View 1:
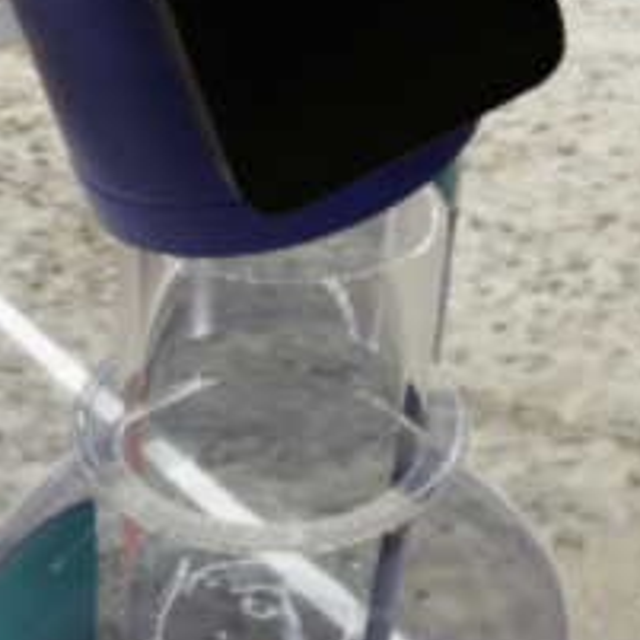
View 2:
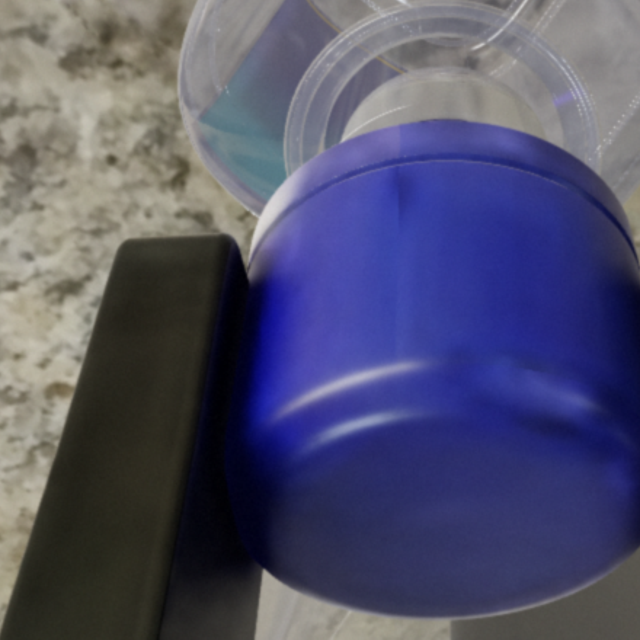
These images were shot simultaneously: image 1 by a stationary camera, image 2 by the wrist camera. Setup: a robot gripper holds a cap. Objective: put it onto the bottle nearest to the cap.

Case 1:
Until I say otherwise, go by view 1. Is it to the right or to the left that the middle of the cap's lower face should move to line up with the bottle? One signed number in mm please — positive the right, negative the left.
0
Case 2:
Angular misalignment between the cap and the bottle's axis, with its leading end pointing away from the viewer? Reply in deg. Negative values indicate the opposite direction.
7
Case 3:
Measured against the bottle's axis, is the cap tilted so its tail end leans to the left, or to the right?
left
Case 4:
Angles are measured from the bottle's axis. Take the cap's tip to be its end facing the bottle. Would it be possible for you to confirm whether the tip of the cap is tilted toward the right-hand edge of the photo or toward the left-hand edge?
It is tilted toward the right-hand edge.
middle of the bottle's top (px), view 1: [282, 206]
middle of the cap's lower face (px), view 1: [284, 131]
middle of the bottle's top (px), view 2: [445, 237]
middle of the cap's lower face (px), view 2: [445, 270]
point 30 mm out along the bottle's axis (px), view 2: [448, 455]
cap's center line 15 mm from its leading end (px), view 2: [448, 422]
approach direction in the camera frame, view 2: [-0.07, -0.42, 0.91]
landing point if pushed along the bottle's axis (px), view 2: [445, 238]
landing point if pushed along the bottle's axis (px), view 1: [281, 206]
